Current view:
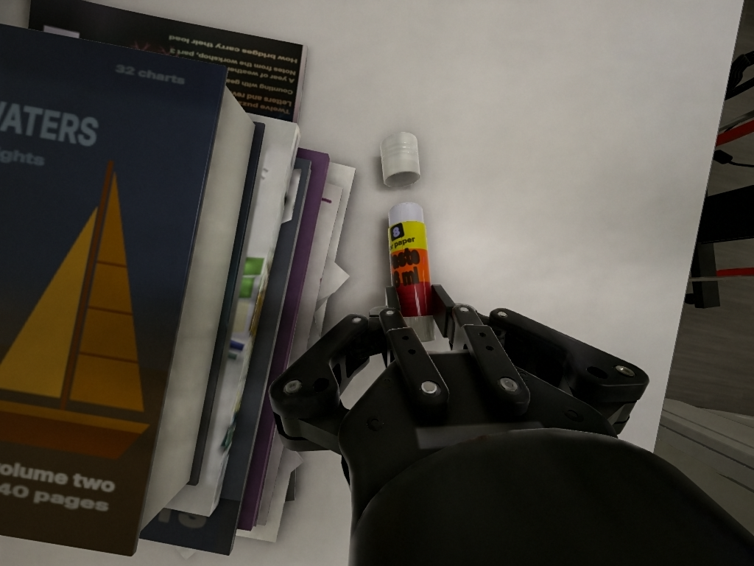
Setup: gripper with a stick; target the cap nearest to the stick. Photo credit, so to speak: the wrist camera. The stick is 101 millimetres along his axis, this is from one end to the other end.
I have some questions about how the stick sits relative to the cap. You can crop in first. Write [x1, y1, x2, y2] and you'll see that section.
[310, 160, 520, 370]
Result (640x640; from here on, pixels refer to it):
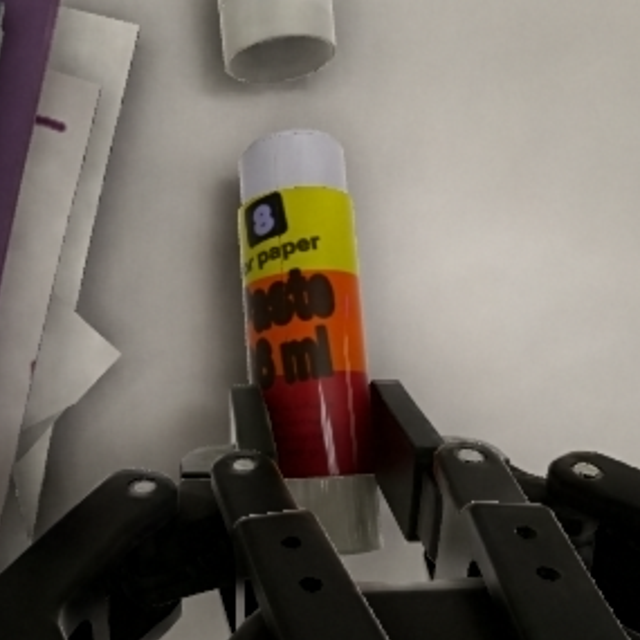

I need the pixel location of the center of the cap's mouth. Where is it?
[280, 60]

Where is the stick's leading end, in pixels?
[290, 150]

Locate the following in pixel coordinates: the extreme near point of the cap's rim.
[277, 37]

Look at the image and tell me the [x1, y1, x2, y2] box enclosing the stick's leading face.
[243, 127, 337, 170]

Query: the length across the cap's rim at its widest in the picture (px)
105 px

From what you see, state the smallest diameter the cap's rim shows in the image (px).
43 px

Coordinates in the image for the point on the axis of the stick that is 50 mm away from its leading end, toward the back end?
[304, 339]

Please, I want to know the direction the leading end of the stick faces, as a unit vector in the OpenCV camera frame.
[-0.06, -0.99, 0.13]

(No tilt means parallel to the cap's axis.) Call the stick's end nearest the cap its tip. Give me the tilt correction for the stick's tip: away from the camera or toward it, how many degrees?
Toward the camera, 8°

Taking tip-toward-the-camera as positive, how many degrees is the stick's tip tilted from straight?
-8 degrees
